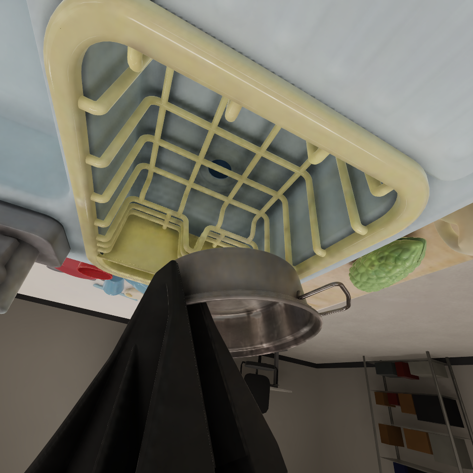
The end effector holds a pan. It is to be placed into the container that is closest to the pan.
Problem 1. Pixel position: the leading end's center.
(225, 288)
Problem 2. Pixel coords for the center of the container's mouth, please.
(199, 249)
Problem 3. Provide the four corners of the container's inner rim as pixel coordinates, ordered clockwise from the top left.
(60, 4), (426, 206), (233, 308), (96, 268)
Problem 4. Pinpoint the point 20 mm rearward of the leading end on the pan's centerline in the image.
(227, 318)
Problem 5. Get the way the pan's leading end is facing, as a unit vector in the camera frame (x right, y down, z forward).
[-0.04, -0.80, 0.60]
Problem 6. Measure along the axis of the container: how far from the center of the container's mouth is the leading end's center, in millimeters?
15.3 mm
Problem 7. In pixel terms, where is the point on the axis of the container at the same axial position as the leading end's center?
(194, 271)
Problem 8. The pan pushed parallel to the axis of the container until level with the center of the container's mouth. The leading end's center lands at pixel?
(228, 266)
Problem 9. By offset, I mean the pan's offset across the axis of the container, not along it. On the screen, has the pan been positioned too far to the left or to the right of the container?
It has been positioned too far to the right.
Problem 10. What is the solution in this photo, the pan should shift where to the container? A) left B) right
A
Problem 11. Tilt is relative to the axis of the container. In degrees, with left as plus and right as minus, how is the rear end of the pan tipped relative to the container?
-10°
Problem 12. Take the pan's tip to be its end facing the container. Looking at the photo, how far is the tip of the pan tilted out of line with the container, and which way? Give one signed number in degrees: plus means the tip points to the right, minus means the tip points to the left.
-10°
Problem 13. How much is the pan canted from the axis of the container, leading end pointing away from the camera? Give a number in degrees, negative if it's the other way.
+7
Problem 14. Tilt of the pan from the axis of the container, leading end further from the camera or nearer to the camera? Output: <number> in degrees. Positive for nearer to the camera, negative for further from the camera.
-7
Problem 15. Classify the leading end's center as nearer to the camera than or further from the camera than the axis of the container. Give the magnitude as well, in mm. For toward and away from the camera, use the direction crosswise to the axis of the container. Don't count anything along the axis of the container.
Further, 15.5 mm
